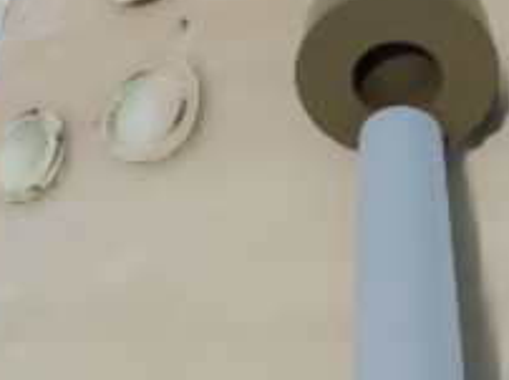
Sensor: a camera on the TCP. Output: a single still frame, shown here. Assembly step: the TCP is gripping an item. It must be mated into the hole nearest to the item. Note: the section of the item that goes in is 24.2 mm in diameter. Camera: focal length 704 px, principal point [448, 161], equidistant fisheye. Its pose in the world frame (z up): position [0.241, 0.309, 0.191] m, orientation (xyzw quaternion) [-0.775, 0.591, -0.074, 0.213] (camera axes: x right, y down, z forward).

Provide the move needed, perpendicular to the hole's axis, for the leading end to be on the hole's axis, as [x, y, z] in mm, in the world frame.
[1.7, 0.5, 4.0]

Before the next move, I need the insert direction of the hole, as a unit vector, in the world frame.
[0.83, 0.39, -0.40]

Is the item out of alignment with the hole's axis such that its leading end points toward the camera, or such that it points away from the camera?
toward

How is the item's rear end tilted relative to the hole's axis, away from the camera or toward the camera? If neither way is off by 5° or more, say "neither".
neither

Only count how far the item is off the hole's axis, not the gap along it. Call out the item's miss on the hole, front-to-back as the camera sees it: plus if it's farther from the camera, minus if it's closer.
+4.4 mm

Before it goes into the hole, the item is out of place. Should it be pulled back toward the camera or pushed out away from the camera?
Pulled back

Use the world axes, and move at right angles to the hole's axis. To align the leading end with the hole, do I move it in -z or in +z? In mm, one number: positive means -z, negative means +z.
-4.0

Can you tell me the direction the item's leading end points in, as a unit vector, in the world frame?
[0.85, 0.39, -0.35]

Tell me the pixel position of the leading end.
[400, 137]

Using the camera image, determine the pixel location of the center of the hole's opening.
[397, 80]

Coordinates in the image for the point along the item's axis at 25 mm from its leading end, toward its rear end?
[402, 199]

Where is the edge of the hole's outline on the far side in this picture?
[398, 116]

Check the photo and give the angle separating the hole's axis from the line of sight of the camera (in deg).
34

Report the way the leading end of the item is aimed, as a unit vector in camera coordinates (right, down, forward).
[-0.07, -0.69, 0.72]

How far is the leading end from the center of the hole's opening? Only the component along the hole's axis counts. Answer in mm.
23.6 mm

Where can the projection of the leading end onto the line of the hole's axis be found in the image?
[398, 125]

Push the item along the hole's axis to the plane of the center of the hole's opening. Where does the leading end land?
[399, 91]
